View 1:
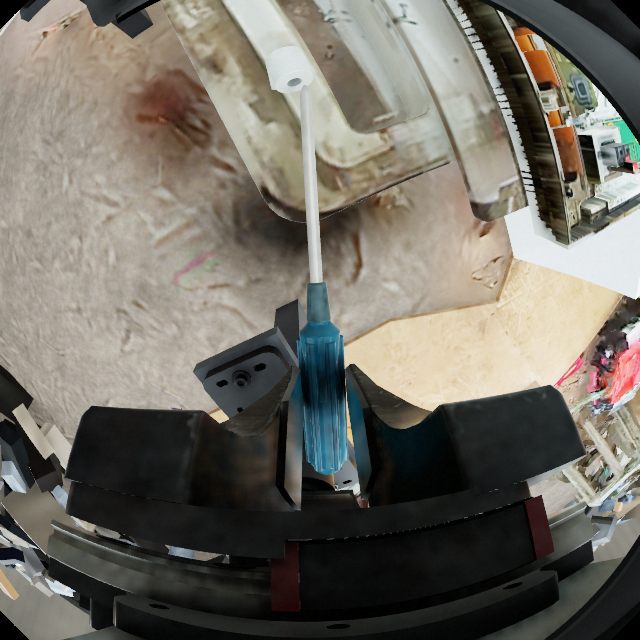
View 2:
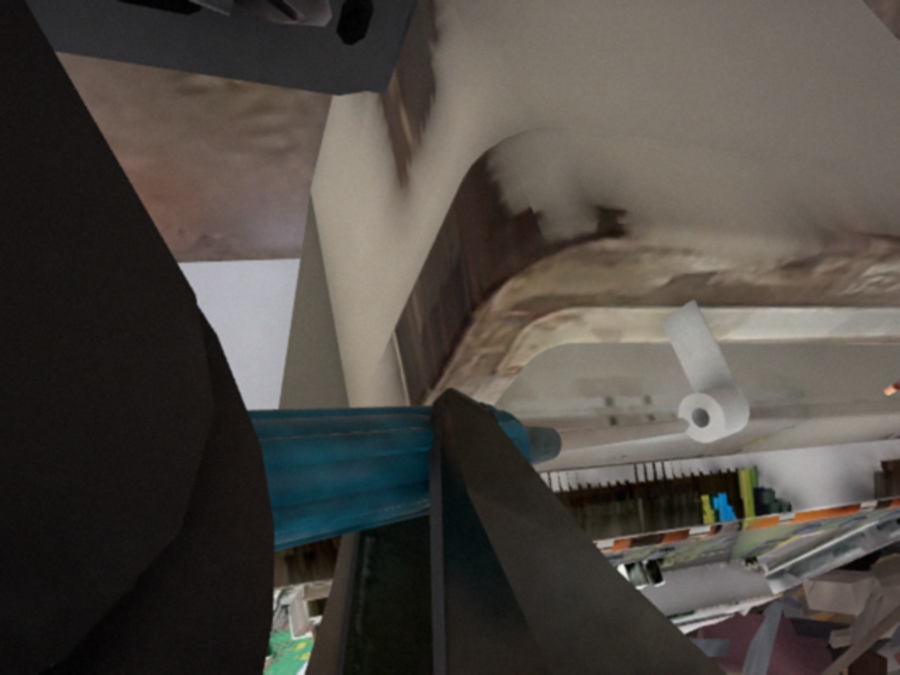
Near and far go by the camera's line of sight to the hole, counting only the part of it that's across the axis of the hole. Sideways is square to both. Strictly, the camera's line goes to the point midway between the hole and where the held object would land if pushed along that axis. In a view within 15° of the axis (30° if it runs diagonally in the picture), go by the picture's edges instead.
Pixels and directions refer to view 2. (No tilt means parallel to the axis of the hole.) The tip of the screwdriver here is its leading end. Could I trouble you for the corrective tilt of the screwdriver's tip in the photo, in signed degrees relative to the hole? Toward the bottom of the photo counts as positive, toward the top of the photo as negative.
-5°

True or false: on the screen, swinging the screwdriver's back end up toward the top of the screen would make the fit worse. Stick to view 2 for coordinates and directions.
True

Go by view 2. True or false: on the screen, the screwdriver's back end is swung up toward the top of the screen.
True

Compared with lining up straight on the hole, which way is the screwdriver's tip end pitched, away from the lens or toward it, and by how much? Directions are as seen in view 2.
Away from the lens, 15°

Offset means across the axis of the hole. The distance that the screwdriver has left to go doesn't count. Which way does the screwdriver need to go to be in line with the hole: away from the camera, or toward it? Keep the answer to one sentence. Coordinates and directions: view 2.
It needs to go toward the camera.

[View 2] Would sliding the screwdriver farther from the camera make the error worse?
Yes

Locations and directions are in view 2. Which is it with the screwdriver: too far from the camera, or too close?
Too far from the camera, 4.0 mm.
